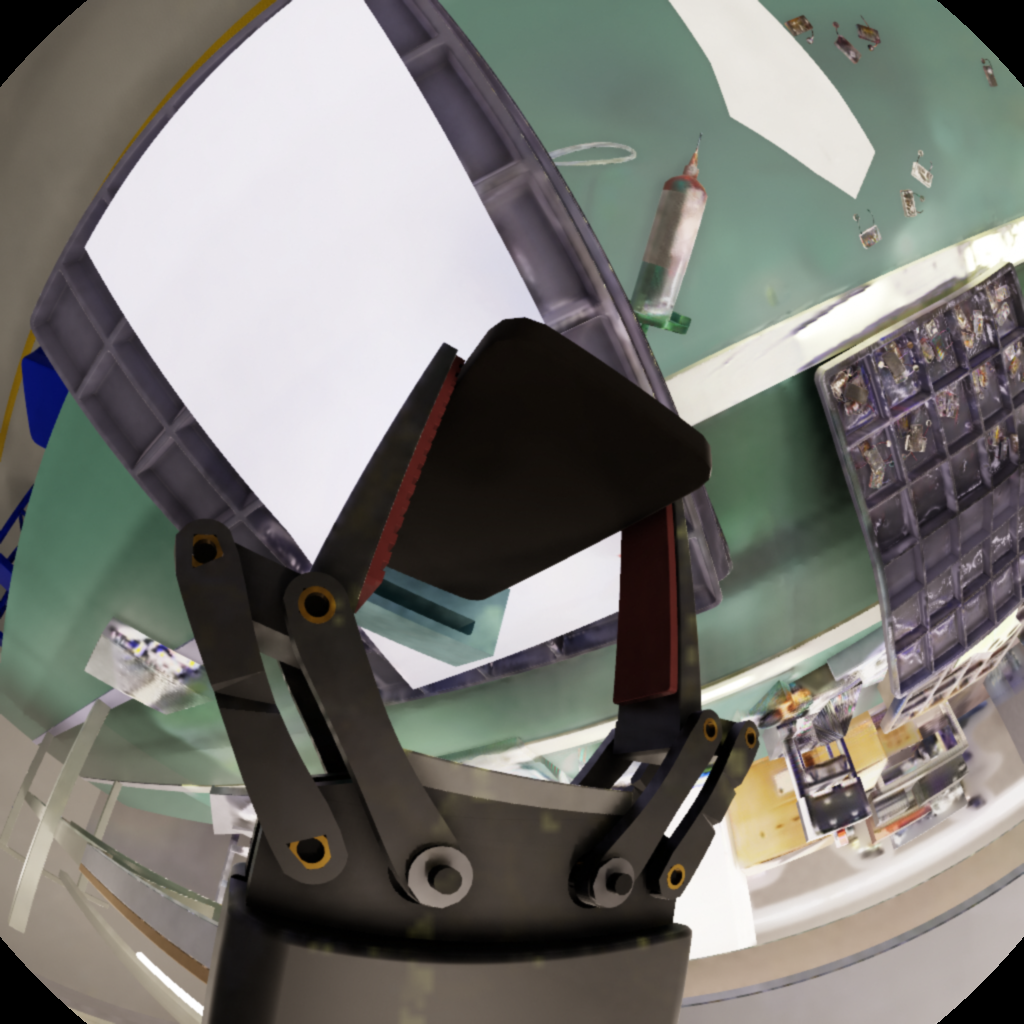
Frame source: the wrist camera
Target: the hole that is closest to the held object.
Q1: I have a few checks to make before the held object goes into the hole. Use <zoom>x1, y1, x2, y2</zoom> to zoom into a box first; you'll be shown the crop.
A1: <zoom>250, 330, 700, 780</zoom>
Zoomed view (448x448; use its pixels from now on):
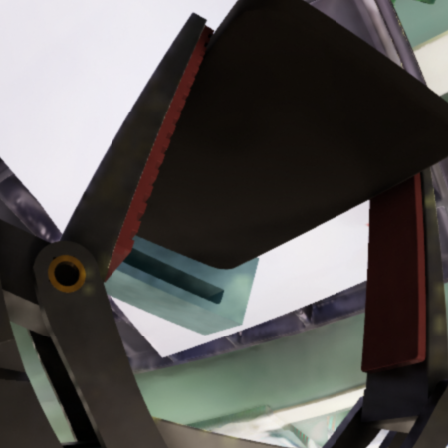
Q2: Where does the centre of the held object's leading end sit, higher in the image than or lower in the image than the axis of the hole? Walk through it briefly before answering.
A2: Leading end at [165, 240], hole at [163, 271]
Gap along the axis ≈ 18.9 mm
Pushed straight in, it lands at [154, 250]
Its miss has a component of 18.9 px up in the image
Scale that way ≈ 1.74 px/mm
Offset = 18.9 / 1.74 = 10.9 mm
Answer: Higher
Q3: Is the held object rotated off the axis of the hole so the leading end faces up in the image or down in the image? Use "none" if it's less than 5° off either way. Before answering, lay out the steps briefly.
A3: Leading end at [165, 240]
50 mm back along its center line: [204, 208]
If it were straight, that would be at [204, 205]
The difference has a component of 2.8 px down in the image
At about 2.17 px/mm, that's 2.8 / 2.17 = 1.3 mm
Its back end leans asin(1.3 / 50) = 1° that way, so its leading end points up in the image
Answer: none
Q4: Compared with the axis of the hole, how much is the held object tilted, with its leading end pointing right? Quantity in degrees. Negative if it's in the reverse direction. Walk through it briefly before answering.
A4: Leading end at [165, 240]
50 mm back along its center line: [204, 208]
If it were straight, that would be at [204, 205]
The difference has a component of 0.1 px left
At about 2.23 px/mm, that's 0.1 / 2.23 = 0.0 mm
Its back end leans asin(0.0 / 50) = 0° that way
Answer: 0
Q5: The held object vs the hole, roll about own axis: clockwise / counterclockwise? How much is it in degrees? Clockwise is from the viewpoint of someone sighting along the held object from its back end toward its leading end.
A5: Counterclockwise, 3°
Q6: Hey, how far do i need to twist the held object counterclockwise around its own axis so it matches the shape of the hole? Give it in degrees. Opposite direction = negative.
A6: -3
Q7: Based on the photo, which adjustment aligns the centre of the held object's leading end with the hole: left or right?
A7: Right
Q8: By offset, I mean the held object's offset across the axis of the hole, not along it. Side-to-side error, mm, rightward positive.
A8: -6.2 mm
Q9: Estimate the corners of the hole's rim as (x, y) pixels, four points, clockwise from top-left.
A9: [104, 233], [224, 289], [220, 305], [97, 249]
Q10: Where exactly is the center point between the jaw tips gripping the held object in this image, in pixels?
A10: [305, 95]
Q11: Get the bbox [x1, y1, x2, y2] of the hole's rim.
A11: [97, 233, 224, 305]
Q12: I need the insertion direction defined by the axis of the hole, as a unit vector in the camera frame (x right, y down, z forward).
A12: [-0.50, 0.40, 0.76]
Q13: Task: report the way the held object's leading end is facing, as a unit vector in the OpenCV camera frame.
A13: [-0.50, 0.38, 0.78]
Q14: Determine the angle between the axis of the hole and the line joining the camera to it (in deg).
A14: 24°
